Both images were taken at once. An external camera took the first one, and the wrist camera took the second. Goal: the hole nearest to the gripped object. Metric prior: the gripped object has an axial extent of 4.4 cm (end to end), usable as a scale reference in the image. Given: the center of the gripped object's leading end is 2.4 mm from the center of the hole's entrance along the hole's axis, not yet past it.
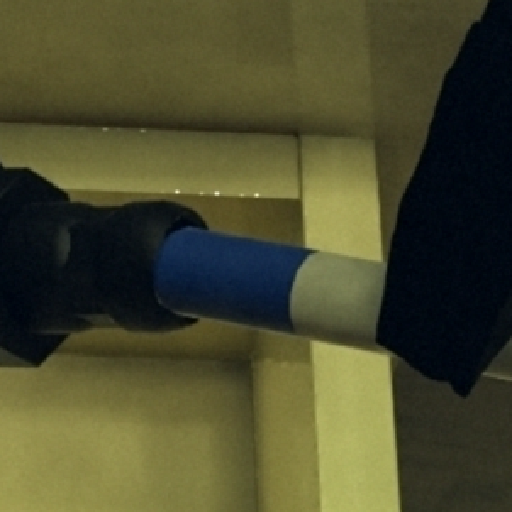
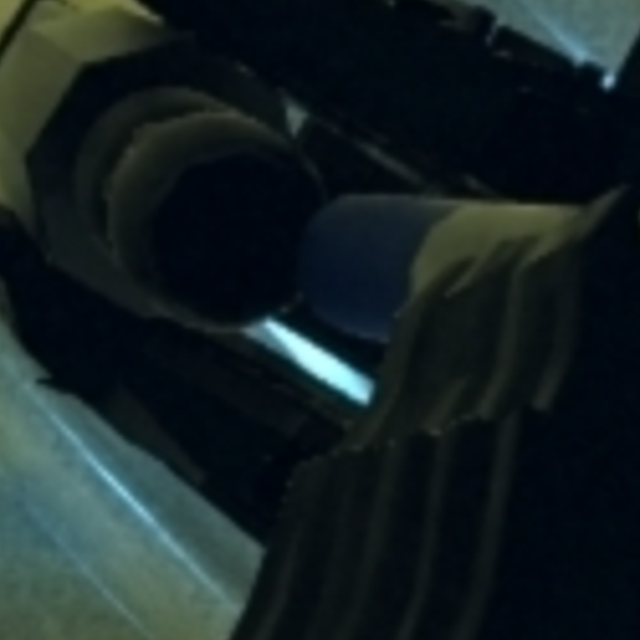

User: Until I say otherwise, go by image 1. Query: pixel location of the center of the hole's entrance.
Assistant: [187, 267]
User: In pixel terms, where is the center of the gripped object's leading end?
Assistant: [173, 268]
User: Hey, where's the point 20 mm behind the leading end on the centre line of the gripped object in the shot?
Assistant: [339, 300]
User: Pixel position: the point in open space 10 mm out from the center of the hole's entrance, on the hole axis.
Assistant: [272, 267]
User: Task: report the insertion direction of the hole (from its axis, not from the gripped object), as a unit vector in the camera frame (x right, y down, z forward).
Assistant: [-0.87, 0.00, 0.50]
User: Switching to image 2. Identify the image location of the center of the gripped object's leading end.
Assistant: [354, 261]
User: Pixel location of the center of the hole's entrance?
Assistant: [235, 234]
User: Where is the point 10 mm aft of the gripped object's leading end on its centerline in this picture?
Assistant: [426, 274]
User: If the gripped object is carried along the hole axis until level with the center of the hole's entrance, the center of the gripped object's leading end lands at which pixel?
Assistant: [342, 253]
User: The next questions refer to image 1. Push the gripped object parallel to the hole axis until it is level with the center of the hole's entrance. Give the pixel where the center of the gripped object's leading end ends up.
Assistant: [153, 268]
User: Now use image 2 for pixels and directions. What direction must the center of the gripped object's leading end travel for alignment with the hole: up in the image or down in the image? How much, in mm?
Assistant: Up, 1.7 mm
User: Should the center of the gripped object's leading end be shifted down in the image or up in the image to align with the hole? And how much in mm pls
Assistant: Up, 1.7 mm
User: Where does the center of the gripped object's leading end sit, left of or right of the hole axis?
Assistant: Right
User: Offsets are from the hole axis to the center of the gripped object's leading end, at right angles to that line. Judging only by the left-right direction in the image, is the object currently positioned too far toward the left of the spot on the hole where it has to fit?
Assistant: No
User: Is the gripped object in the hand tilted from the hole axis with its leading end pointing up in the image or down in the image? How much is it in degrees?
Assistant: Down, 8°
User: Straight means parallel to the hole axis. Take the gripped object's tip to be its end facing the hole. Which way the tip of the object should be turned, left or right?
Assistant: It should be turned to the right.
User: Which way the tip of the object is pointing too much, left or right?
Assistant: It points too much to the left.
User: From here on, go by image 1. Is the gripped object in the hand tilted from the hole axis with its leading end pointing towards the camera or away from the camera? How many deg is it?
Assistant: Away, 4°
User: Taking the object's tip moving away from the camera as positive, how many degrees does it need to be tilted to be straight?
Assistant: -4°
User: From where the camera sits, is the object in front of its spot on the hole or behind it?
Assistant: in front
